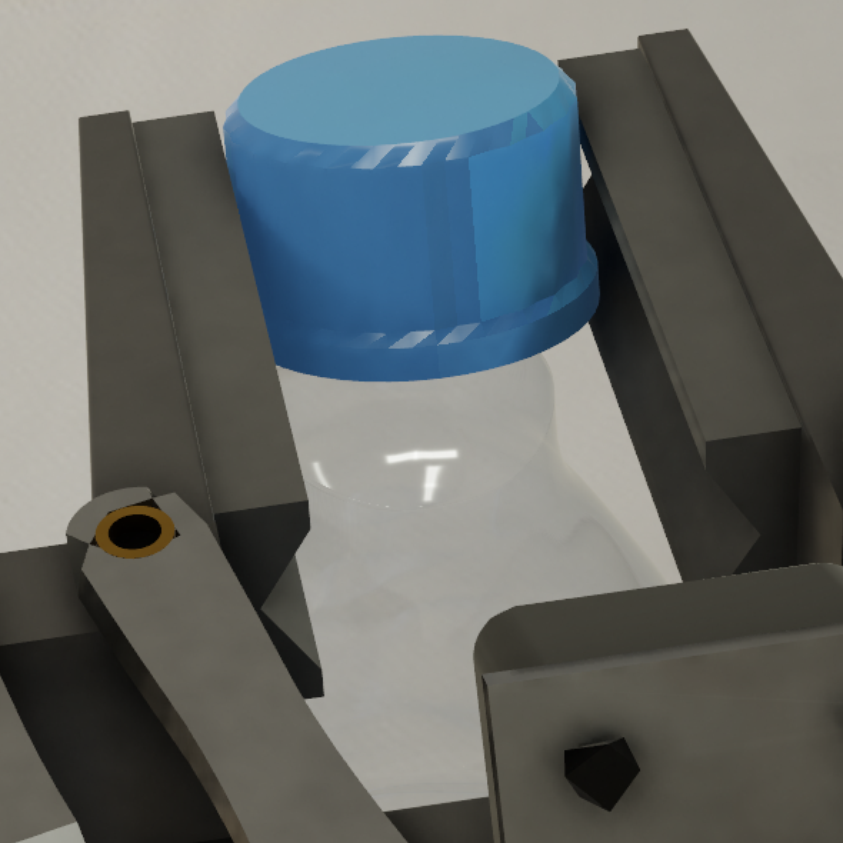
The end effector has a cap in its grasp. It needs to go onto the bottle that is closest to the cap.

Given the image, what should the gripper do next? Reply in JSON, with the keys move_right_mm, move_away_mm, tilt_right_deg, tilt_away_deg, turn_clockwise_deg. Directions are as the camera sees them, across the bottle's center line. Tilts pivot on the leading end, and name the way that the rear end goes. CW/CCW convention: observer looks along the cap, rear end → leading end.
{"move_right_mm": -1.2, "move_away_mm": -4.8, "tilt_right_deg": 0, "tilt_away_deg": -22, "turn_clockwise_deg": 0}
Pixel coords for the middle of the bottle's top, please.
[409, 397]
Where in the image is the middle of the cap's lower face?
[416, 307]
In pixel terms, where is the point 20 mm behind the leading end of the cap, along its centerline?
[398, 97]
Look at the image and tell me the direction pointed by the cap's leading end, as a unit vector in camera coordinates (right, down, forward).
[0.12, 0.90, 0.41]
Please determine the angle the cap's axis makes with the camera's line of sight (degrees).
66.9 deg
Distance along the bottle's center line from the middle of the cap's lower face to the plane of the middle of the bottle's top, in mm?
6.7 mm
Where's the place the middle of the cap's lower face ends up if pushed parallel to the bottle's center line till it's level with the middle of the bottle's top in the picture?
[419, 358]
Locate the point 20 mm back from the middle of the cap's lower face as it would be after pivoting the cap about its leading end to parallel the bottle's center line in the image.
[403, 142]
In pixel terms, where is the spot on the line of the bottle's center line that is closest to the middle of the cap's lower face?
[405, 346]
